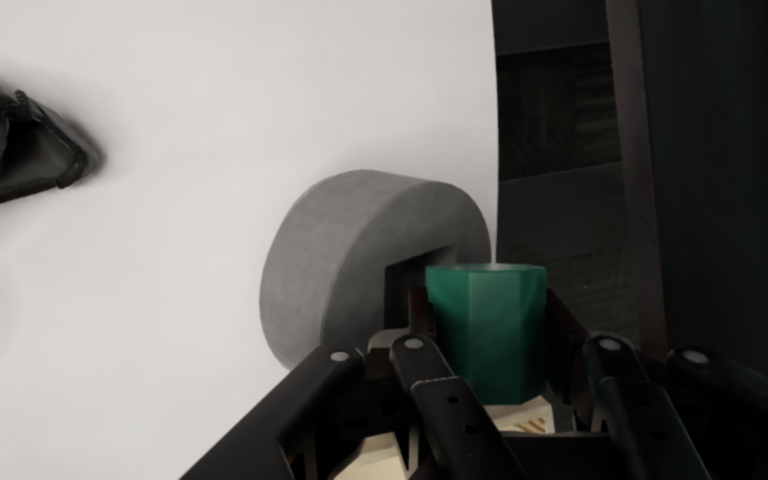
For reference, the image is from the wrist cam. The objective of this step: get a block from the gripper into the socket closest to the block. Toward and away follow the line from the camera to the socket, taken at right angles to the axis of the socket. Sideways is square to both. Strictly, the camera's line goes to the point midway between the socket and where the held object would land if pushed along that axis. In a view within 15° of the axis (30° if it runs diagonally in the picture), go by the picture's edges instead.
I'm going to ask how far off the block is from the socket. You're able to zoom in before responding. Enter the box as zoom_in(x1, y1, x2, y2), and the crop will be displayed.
zoom_in(340, 170, 630, 460)
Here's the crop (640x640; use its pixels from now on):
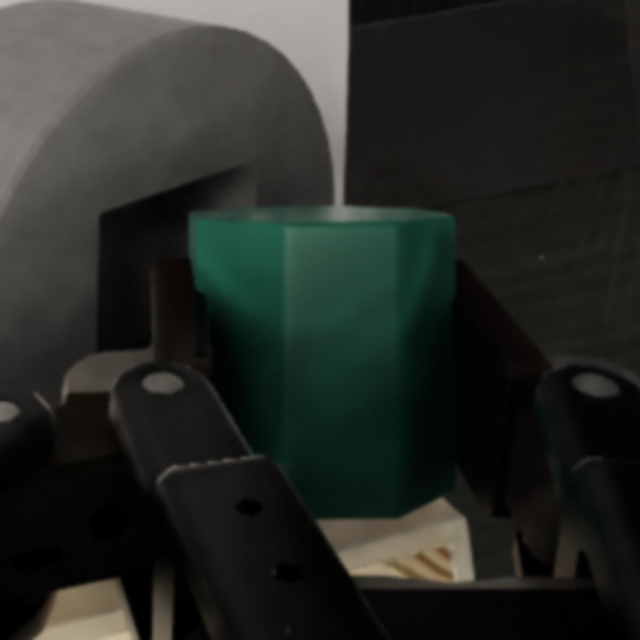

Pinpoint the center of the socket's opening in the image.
(180, 299)

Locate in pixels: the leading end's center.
(219, 330)

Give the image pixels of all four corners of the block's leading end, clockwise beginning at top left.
(180, 210), (253, 206), (255, 442), (182, 465)

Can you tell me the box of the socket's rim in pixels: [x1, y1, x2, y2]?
[95, 159, 258, 451]

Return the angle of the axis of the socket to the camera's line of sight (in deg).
53.6

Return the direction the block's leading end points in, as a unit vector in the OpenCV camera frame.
[-0.69, 0.01, 0.72]

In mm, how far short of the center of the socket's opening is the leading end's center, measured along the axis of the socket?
9.7 mm

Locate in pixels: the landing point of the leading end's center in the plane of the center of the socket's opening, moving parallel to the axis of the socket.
(174, 311)

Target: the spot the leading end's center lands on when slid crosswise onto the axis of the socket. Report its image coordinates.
(224, 318)

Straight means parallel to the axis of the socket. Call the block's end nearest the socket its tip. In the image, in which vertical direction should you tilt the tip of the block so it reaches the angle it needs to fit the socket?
Up

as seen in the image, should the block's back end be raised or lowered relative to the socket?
it should be lowered.

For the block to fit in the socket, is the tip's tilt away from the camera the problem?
Yes

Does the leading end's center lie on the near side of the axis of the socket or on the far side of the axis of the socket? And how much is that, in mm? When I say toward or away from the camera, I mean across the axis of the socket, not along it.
0.1 mm to the near side

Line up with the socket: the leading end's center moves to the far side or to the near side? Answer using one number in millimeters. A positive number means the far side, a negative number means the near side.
0.1

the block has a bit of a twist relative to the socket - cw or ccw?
cw

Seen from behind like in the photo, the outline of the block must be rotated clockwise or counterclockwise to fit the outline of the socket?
counterclockwise

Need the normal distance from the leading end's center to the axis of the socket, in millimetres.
2.2
